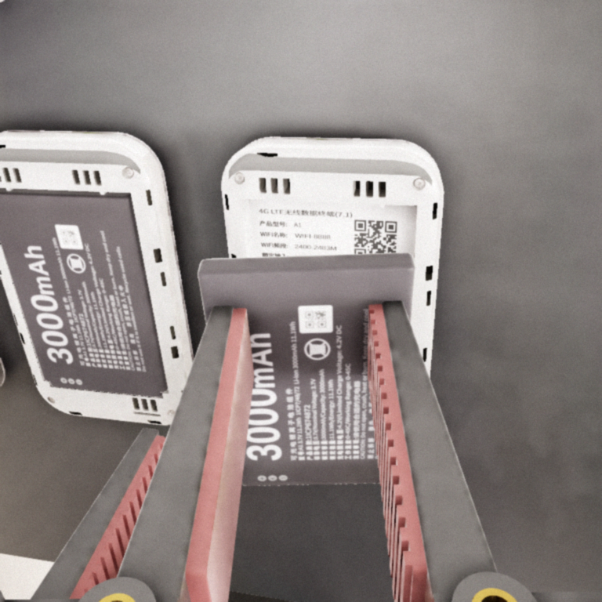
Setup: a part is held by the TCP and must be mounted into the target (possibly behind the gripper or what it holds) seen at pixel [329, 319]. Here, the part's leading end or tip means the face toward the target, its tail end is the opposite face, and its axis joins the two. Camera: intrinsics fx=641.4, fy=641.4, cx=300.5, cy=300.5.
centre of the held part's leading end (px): (311, 375)
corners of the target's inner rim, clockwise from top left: (239, 196), (419, 203), (406, 425), (260, 409)
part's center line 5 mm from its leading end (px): (311, 388)
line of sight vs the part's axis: 44 degrees
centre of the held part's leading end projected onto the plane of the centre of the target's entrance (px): (330, 312)
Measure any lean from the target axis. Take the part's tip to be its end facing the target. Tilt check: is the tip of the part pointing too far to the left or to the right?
left
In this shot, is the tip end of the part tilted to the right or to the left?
It's tilted to the left.
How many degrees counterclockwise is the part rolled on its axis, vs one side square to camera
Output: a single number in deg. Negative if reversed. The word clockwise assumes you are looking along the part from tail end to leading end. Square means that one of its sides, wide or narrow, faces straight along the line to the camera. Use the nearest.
1
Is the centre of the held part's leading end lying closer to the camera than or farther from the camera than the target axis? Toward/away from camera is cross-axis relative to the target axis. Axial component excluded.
closer
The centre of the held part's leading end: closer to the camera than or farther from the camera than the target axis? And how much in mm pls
3 mm closer
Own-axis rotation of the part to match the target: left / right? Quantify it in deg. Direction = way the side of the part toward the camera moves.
1 degree left
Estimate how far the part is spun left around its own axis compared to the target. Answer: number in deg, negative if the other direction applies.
-1
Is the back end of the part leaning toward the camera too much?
No
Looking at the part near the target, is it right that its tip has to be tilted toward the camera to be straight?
No
